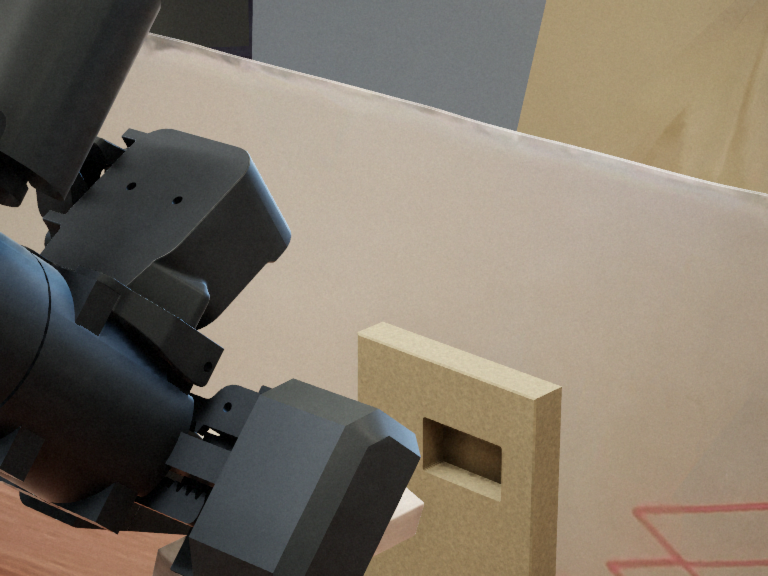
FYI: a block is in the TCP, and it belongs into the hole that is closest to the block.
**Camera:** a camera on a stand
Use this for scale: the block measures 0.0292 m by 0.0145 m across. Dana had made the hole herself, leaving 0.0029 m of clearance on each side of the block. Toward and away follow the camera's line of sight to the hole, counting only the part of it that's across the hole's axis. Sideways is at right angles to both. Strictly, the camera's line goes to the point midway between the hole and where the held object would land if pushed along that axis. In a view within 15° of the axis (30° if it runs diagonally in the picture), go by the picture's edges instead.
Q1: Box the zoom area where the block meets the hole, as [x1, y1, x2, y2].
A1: [290, 300, 560, 570]
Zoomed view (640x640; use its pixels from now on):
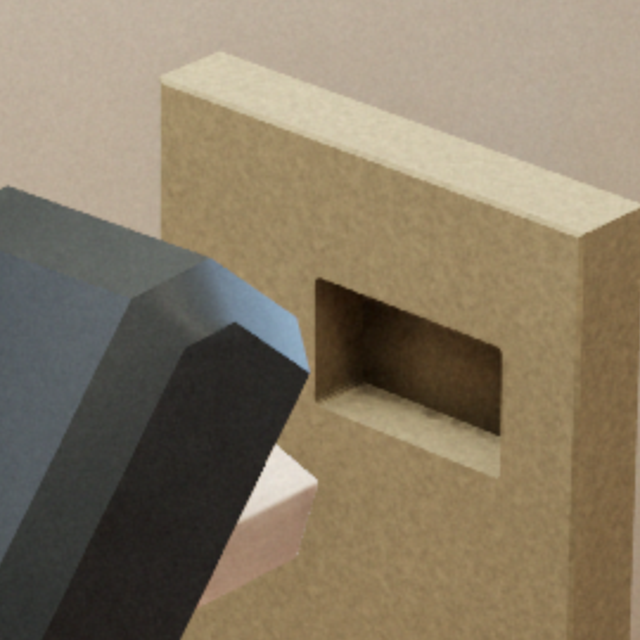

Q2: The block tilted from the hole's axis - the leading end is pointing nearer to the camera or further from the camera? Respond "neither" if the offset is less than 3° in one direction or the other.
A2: neither

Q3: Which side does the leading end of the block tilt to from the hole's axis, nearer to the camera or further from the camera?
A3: nearer

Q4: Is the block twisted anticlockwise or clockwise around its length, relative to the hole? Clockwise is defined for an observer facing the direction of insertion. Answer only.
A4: clockwise

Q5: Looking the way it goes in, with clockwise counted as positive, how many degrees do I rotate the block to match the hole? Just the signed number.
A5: -19

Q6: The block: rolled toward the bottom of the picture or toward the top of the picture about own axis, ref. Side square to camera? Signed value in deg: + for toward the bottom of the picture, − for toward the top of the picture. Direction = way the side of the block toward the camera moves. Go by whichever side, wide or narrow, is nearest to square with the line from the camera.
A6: -34

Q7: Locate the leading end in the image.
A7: [237, 457]

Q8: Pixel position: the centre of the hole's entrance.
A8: [406, 376]

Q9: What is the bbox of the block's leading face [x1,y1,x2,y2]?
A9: [153, 356, 322, 558]

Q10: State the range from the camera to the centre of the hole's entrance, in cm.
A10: 88.4 cm

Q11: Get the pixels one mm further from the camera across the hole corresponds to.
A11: 4.8

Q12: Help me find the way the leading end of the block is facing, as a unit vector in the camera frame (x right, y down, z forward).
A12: [0.70, -0.29, 0.65]

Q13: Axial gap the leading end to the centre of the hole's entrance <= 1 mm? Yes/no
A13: no

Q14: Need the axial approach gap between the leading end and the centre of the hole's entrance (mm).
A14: 35.1 mm

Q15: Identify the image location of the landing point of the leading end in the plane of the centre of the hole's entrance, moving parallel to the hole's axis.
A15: [405, 376]
